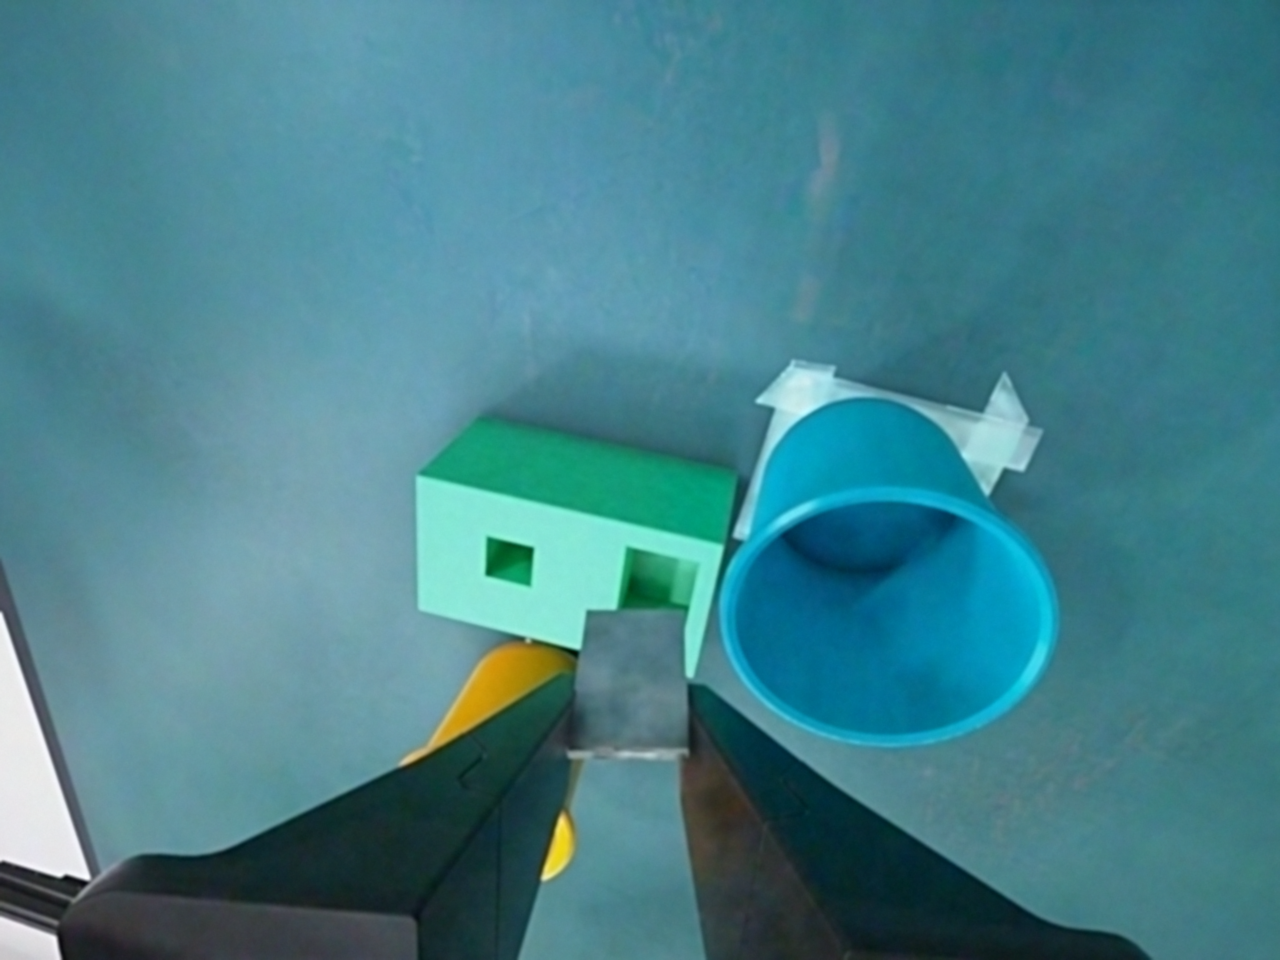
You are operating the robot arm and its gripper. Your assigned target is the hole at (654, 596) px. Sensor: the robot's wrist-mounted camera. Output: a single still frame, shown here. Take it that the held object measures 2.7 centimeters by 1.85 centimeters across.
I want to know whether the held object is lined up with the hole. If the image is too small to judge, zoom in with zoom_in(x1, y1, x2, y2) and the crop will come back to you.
zoom_in(350, 310, 1000, 960)
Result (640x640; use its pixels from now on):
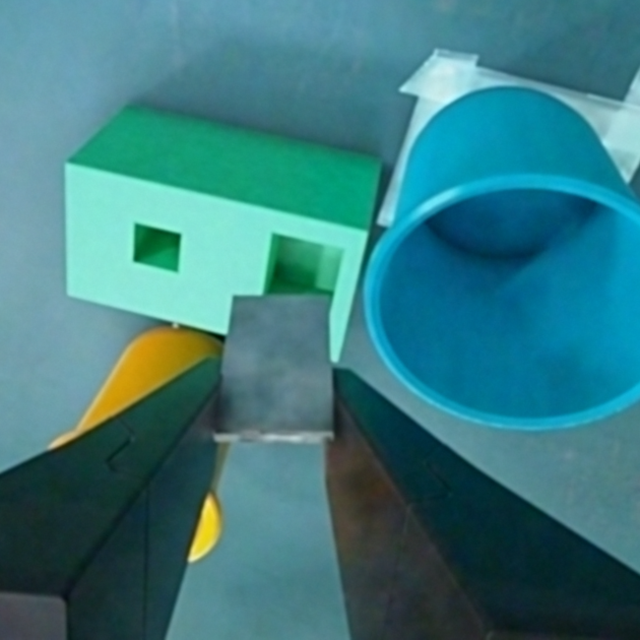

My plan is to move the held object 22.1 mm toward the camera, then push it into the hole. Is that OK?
No. That move goes the wrong way. Swing the held object's back end 11° left and 4° toward the camera, pivoting on its leading end. Twist it 8° clockwise, as seen from its back end. Shift the held object 22.1 mm away from the camera. Then guide it straight in.

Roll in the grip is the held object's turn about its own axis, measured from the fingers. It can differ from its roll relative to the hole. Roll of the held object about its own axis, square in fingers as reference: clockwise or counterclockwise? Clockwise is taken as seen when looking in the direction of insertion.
Counterclockwise

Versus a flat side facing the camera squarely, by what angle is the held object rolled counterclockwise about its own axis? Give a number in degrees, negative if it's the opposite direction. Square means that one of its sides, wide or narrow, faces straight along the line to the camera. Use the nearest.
3

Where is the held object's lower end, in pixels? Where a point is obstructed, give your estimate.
(282, 343)

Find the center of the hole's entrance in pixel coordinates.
(300, 282)

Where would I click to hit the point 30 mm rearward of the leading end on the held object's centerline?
(275, 482)

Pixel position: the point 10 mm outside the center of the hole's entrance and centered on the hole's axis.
(293, 304)

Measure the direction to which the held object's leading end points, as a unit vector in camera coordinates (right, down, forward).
[0.04, -0.56, 0.83]

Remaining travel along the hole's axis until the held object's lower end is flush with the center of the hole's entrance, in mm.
48.8 mm

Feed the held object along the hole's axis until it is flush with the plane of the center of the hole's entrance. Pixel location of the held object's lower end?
(320, 217)

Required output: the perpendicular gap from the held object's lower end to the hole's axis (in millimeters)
22.1 mm
